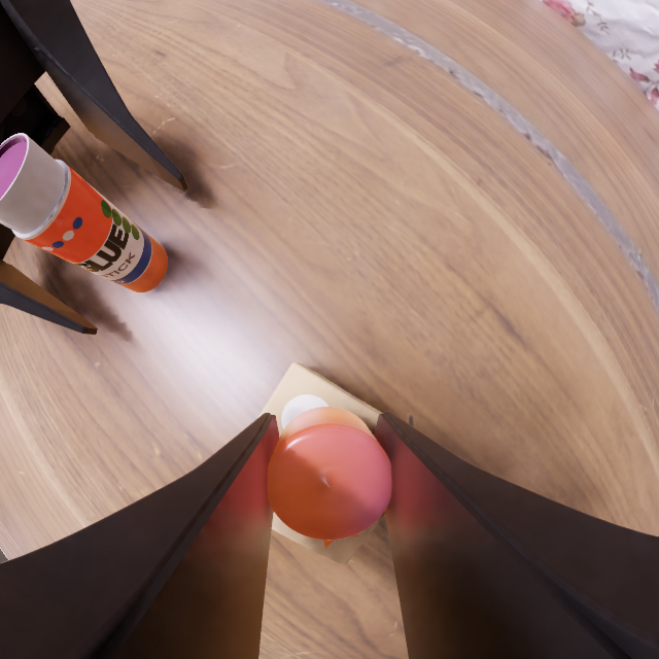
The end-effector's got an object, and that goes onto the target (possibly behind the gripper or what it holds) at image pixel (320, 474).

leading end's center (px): [326, 454]
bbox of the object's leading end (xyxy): [277, 406, 375, 498]
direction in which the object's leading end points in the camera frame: [-0.04, 0.09, 1.00]
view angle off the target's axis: 18°
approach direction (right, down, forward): [-0.04, 0.11, 0.99]
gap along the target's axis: 0.5 cm
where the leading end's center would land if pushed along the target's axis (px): [325, 450]

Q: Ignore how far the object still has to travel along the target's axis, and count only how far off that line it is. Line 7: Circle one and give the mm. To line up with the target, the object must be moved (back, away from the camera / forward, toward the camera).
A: Back, away from the camera, 7 mm

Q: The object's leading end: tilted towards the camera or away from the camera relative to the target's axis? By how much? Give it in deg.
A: towards, 1°

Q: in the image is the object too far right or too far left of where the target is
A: too far right

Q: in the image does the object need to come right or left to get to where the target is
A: left

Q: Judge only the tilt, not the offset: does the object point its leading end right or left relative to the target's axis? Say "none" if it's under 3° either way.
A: none
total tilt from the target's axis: 1°
